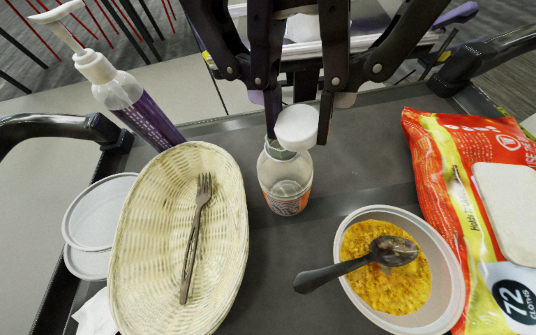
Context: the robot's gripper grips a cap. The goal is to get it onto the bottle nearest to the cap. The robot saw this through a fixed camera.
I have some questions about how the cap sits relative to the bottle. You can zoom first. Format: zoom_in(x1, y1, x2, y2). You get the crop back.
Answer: zoom_in(230, 80, 340, 190)
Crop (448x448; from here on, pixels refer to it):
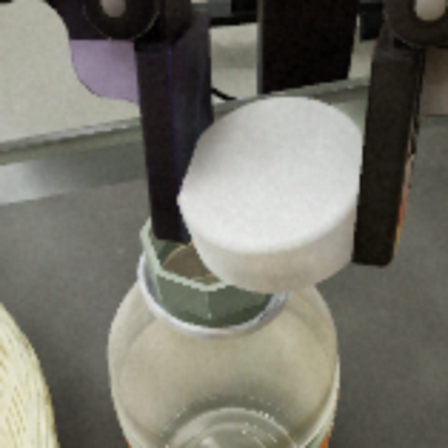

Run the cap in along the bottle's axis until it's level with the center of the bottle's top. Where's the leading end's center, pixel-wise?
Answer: [278, 233]

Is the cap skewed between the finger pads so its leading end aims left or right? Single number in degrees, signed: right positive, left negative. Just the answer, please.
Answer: 3

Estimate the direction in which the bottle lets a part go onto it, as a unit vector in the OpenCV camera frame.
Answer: [0.11, 0.48, 0.87]

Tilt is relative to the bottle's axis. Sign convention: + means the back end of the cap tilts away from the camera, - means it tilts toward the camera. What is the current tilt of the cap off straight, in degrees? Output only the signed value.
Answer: -4

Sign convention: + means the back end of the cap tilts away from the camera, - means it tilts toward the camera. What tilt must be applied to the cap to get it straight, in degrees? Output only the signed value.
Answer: +4

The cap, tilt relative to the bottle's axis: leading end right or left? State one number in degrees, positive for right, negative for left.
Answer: 10

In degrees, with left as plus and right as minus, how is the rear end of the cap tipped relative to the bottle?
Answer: +10°

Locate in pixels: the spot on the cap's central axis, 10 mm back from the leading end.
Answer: [272, 183]

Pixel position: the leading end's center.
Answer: [280, 215]

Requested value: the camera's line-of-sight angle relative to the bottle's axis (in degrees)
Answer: 39°

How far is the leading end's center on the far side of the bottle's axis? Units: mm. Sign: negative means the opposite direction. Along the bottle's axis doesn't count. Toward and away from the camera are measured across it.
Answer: -1

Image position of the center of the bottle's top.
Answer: [211, 231]

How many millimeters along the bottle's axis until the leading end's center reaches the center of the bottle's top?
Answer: 5 mm

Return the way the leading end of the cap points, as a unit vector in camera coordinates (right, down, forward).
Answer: [0.29, 0.41, 0.86]

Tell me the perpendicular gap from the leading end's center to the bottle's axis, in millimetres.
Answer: 13 mm
